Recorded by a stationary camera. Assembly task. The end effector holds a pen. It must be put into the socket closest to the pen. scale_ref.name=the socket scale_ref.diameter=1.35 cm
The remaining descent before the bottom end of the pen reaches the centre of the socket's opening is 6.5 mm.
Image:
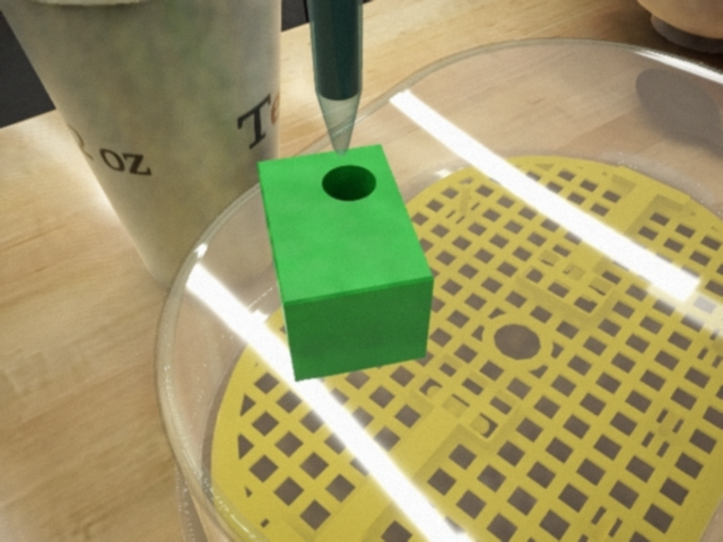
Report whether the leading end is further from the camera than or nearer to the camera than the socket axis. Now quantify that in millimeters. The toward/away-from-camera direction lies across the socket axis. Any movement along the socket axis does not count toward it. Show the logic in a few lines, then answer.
Leading end at [341, 153], socket at [349, 182]
Gap along the axis ≈ 6.5 mm
Pushed straight in, it lands at [341, 173]
Its miss has a component of 9.3 px further from the camera
Scale that way ≈ 2.62 px/mm
Offset = 9.3 / 2.62 = 3.5 mm
=> Further, 3.5 mm
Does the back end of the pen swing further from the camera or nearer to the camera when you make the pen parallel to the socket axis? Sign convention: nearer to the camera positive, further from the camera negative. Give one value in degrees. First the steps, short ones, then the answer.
Leading end at [341, 153]
30 mm back along its center line: [337, 39]
If it were straight, that would be at [336, 39]
The difference has a component of 0.4 px further from the camera
At about 2.45 px/mm, that's 0.4 / 2.45 = 0.2 mm
Its back end leans asin(0.2 / 30) = 0° that way
=> 0
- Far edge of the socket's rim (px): [348, 165]
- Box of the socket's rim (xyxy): [321, 165, 376, 200]
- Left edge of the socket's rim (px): [321, 183]
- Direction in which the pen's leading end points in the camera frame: [0.00, 0.67, 0.74]
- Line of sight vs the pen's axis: 52°
